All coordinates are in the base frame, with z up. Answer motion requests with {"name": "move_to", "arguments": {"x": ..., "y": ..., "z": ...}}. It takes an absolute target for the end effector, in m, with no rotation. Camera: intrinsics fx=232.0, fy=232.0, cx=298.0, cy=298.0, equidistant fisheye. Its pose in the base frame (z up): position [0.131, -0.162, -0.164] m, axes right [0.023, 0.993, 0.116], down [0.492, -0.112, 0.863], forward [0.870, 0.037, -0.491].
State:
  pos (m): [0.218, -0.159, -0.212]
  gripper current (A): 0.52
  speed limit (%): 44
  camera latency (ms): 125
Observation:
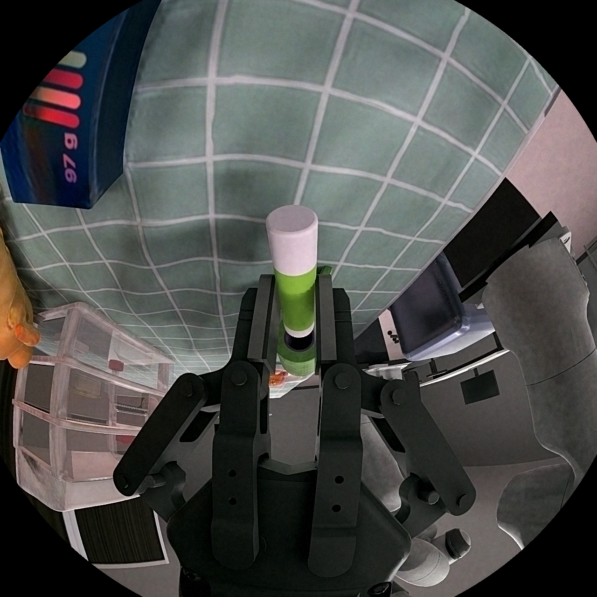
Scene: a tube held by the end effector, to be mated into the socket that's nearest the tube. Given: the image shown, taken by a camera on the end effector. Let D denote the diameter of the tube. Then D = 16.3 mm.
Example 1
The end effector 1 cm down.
{"name": "move_to", "arguments": {"x": 0.218, "y": -0.159, "z": -0.222}}

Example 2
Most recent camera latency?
125 ms
